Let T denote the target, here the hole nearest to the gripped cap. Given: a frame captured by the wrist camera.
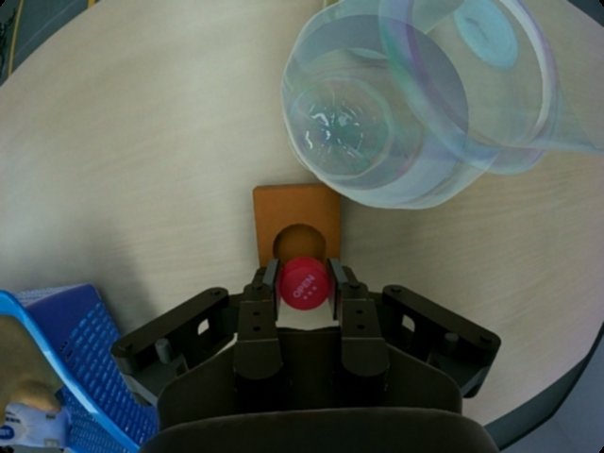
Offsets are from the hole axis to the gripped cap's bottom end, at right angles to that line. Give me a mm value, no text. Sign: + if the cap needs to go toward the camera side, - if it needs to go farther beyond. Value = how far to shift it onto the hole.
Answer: 13.3
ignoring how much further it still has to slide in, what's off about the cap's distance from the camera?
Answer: it's too far
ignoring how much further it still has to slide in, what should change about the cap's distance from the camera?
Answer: make it closer
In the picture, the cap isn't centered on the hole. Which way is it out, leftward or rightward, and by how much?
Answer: Rightward, 1.7 mm
